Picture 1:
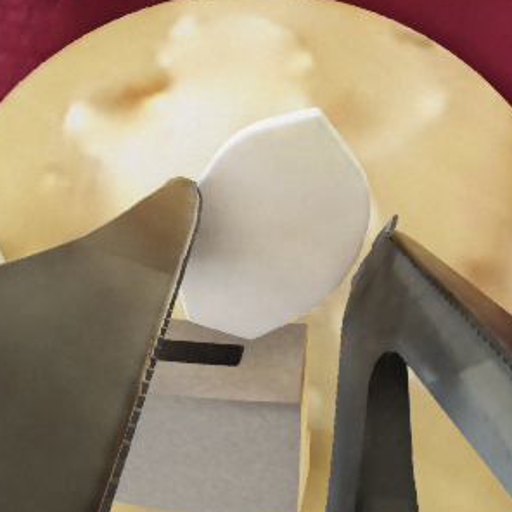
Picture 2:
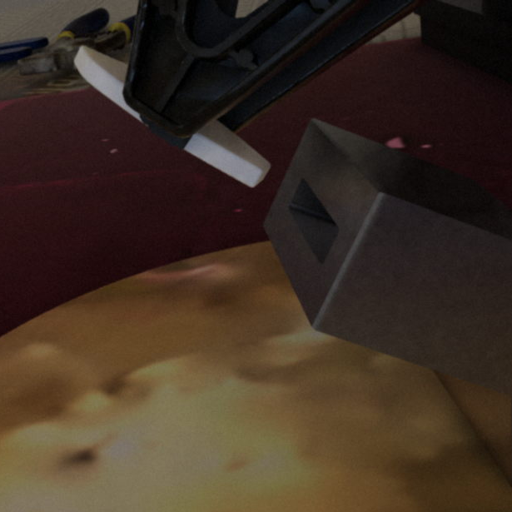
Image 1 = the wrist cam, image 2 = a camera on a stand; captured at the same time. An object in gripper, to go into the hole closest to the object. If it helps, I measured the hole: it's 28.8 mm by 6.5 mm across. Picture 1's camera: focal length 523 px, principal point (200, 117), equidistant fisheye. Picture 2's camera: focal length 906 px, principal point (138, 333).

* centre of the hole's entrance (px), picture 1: (163, 349)
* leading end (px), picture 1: (218, 326)
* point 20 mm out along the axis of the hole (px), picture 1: (149, 253)
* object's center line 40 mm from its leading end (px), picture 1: (323, 124)
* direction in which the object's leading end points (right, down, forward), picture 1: [-0.32, 0.85, 0.42]
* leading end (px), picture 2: (265, 178)
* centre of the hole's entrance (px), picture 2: (311, 218)
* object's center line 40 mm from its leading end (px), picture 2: (86, 57)
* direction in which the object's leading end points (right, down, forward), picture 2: [0.79, 0.58, -0.18]
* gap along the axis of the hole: 7.1 mm
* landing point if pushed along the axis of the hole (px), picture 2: (302, 191)
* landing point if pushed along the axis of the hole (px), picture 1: (221, 358)
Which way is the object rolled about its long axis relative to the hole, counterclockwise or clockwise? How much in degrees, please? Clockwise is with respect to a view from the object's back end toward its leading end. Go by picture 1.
counterclockwise, 1°
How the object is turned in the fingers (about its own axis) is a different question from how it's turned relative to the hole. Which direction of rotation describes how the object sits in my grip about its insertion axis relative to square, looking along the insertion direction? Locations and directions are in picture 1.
Clockwise
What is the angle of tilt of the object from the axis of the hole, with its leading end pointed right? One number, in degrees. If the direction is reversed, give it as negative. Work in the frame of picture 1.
-22
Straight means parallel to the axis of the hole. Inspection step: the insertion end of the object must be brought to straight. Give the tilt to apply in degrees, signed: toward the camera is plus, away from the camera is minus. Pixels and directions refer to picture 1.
17°
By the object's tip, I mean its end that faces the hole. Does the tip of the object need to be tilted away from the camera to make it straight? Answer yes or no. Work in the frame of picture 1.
no
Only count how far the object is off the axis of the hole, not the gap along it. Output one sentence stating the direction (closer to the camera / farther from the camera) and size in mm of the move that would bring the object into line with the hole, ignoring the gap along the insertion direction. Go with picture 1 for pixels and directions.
Move it 4.7 mm farther from the camera.
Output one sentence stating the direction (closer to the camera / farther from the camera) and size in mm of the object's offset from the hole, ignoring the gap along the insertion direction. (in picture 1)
The object is 4.7 mm closer to the camera.
